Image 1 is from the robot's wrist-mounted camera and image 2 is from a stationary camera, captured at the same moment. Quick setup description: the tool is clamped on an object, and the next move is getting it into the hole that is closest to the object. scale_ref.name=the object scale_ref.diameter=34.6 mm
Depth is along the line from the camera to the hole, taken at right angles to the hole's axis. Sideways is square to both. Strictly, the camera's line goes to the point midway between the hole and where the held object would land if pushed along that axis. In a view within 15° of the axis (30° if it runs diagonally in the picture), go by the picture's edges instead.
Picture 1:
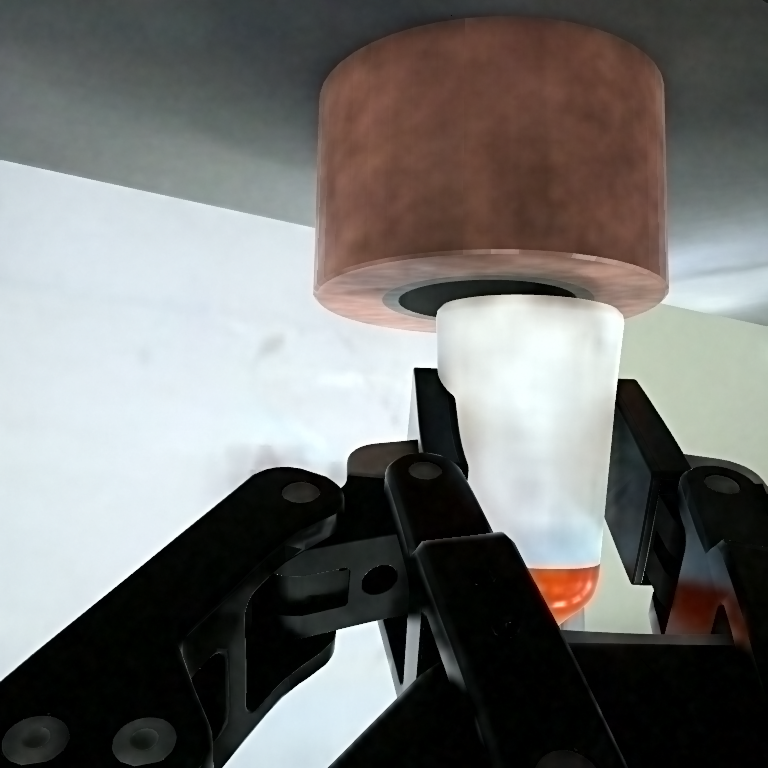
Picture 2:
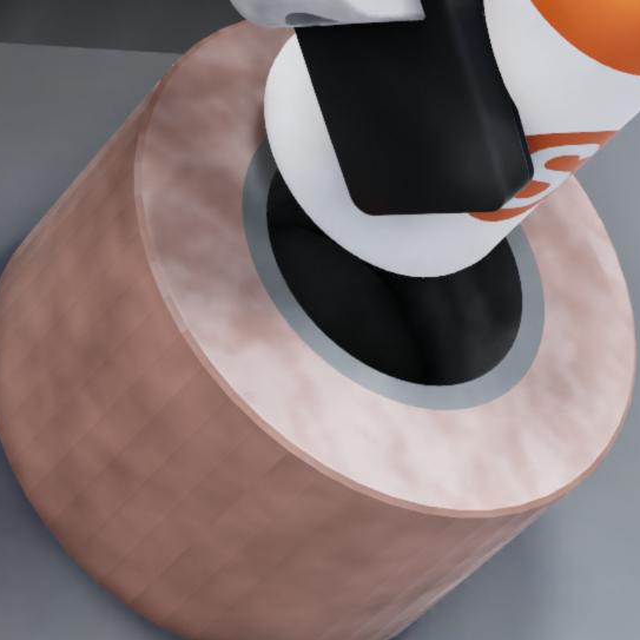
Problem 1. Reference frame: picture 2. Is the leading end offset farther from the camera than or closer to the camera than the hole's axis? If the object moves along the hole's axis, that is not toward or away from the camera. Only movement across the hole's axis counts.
farther

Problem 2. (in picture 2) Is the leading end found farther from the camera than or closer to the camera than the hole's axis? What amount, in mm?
7.1 mm farther

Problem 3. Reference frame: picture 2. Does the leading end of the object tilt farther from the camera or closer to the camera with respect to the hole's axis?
farther

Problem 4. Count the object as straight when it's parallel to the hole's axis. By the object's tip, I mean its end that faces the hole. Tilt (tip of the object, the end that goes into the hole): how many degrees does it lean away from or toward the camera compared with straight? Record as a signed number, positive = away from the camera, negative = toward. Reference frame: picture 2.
1.9°

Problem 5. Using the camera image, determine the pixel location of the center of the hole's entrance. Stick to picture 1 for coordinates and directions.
(486, 302)

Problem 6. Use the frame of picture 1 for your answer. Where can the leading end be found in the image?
(528, 308)

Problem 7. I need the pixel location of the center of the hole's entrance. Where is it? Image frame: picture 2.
(396, 255)

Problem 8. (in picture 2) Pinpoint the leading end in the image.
(381, 152)

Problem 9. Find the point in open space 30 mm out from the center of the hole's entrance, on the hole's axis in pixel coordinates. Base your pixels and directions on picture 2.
(533, 119)

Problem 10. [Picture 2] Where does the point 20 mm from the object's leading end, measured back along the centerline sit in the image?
(475, 72)

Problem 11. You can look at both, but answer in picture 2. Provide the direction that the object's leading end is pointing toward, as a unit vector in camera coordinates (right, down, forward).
[-0.55, 0.40, 0.73]

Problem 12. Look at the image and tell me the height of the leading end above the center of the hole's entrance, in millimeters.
3.4

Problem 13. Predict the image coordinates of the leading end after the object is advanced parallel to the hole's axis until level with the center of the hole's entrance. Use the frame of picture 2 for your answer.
(366, 167)

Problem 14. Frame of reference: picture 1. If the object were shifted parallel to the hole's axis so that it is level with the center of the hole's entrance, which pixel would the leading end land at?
(528, 290)

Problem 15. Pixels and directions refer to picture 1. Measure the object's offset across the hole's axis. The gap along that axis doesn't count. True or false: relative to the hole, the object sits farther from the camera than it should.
False

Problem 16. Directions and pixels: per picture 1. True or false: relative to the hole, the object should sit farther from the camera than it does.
True
